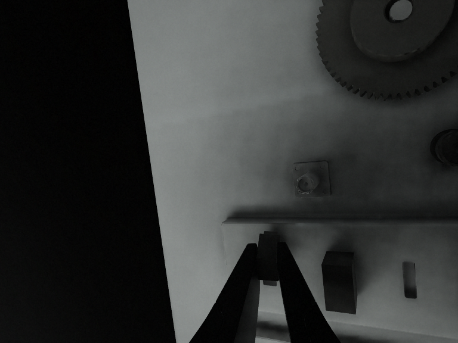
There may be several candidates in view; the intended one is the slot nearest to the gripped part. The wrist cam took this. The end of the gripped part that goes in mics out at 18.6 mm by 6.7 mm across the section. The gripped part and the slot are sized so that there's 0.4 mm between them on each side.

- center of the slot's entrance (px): [268, 268]
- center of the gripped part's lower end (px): [270, 249]
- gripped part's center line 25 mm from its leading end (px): [267, 268]
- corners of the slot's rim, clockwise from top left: [259, 249], [273, 250], [276, 286], [263, 284]
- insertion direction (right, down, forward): [0.43, -0.13, 0.89]
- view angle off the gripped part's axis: 19.7°
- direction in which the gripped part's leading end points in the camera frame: [0.19, -0.09, 0.98]
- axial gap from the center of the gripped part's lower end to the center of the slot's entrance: 3 mm
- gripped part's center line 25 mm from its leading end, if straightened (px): [253, 269]
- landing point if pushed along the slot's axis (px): [272, 247]
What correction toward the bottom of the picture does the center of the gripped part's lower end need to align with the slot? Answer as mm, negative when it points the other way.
12
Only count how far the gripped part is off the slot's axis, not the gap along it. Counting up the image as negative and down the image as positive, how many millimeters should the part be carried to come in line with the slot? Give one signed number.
+12 mm
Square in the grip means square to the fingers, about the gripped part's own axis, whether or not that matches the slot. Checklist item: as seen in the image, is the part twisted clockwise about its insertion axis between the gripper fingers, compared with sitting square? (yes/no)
Yes
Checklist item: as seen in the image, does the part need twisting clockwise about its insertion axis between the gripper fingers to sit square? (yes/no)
No
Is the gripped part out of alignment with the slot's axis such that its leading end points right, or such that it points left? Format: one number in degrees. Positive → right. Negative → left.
-14.1
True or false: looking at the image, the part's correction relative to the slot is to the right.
False
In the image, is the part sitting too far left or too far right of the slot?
Right
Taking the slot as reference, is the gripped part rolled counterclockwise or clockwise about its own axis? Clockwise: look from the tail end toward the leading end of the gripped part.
clockwise
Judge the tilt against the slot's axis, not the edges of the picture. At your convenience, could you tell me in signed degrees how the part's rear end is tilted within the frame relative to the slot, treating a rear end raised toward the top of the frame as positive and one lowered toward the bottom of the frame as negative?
+3.0°
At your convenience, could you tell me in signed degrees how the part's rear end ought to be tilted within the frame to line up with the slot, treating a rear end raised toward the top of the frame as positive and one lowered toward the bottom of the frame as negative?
-3.0°
